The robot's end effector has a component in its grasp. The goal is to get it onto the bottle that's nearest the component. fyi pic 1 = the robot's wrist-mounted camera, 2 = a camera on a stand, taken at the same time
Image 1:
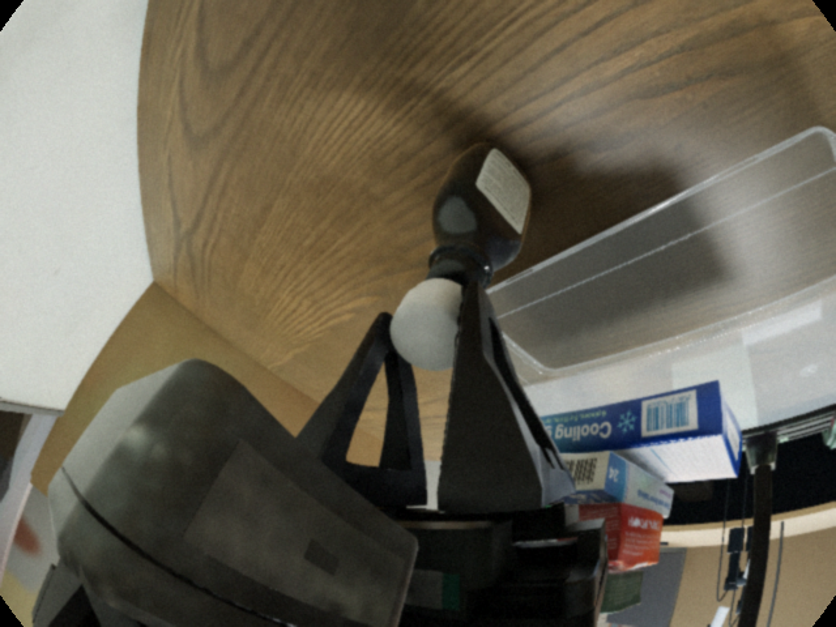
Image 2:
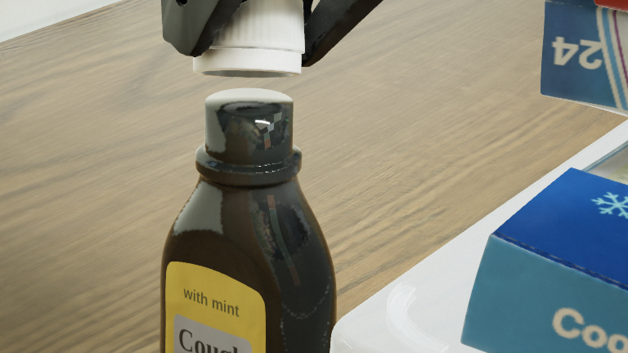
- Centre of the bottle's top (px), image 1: (449, 295)
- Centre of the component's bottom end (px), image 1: (441, 311)
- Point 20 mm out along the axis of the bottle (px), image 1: (434, 333)
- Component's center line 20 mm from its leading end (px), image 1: (428, 338)
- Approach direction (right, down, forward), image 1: [0.35, -0.75, 0.56]
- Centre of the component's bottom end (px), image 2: (246, 74)
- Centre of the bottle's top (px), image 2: (249, 102)
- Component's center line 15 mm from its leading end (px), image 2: (248, 18)
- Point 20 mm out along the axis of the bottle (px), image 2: (249, 31)
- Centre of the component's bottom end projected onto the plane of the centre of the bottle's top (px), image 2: (246, 103)
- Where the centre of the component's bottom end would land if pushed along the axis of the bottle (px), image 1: (448, 296)

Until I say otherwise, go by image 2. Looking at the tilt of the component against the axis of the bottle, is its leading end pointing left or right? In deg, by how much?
Left, 1 deg

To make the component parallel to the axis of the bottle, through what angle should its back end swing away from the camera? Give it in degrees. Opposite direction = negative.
-23

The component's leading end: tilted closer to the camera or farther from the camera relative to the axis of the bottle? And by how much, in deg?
Closer, 23 deg

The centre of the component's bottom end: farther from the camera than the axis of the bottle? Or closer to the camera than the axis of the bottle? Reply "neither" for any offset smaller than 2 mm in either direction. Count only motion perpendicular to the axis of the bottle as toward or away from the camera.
neither

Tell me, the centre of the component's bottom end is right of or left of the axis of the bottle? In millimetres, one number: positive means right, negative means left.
-0.6

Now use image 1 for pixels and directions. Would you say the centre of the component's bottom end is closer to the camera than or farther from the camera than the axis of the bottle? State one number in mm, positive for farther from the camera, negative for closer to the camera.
+0.8

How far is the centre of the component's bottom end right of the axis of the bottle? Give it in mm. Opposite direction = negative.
-0.5
